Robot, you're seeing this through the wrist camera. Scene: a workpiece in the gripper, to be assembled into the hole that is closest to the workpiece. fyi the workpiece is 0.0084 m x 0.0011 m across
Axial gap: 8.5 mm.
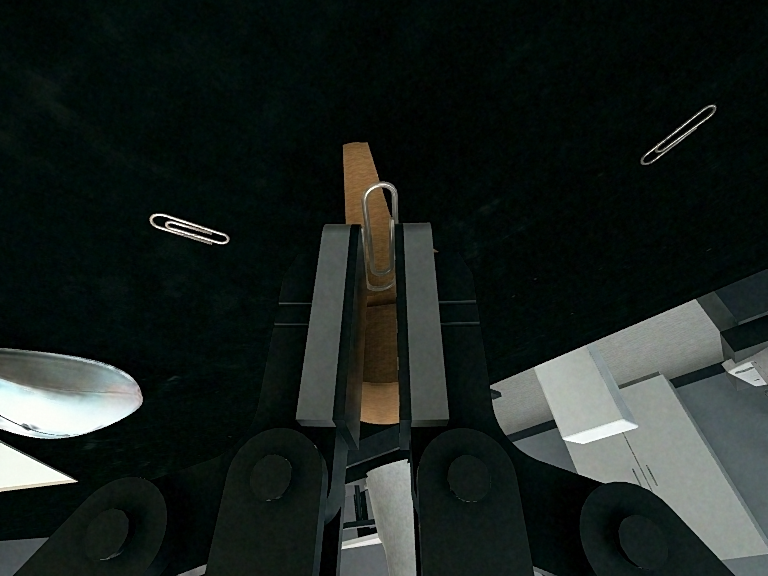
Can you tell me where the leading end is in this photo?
[382, 289]
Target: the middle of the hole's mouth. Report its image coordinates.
[382, 299]
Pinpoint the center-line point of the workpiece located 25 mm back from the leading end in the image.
[377, 202]
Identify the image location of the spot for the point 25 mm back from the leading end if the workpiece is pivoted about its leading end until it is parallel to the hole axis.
[380, 210]
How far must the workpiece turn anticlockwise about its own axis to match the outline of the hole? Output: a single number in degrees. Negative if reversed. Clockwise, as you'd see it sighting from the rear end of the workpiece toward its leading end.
-7
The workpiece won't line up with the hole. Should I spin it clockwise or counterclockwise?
Spin it 7° clockwise.
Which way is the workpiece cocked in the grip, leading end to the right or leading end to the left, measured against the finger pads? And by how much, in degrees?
0 degrees
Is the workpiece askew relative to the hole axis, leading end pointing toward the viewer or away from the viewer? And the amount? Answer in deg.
toward, 5 degrees
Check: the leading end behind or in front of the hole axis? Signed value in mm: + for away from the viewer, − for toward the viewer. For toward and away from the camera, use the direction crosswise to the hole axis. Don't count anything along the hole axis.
-2.8
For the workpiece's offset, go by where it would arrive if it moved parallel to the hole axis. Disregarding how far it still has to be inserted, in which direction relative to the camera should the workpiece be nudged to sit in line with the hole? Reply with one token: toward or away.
away
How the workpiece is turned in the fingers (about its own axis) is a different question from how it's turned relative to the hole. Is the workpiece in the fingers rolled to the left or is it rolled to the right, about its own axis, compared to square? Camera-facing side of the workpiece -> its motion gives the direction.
right
